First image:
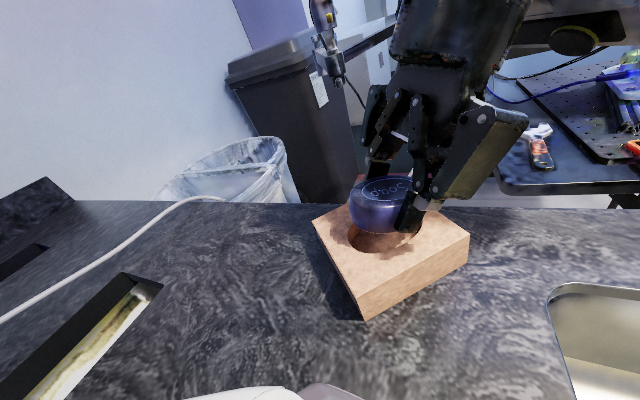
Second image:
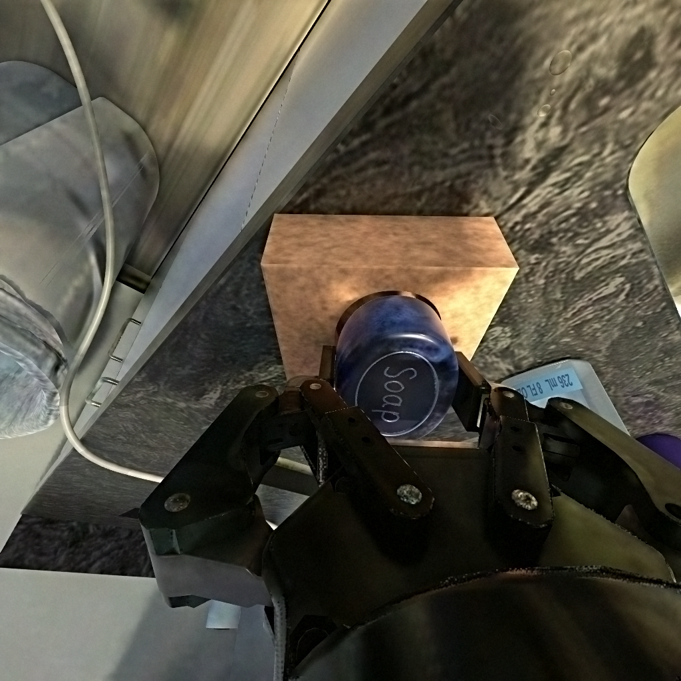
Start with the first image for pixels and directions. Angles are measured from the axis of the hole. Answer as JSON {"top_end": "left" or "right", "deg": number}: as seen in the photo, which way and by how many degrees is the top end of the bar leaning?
{"top_end": "right", "deg": 13}
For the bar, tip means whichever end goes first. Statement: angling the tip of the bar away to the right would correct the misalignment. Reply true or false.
true
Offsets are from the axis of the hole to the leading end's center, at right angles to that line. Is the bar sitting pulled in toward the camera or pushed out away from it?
Pushed out away from the camera, 3 mm.
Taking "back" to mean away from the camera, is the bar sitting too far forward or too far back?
too far back
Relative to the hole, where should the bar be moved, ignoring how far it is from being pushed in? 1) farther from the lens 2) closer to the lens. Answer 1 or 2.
2
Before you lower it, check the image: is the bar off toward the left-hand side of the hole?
No
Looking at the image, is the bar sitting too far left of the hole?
No
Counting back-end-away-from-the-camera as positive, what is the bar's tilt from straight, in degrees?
6 degrees
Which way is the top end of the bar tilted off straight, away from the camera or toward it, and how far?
Away from the camera, 6 degrees
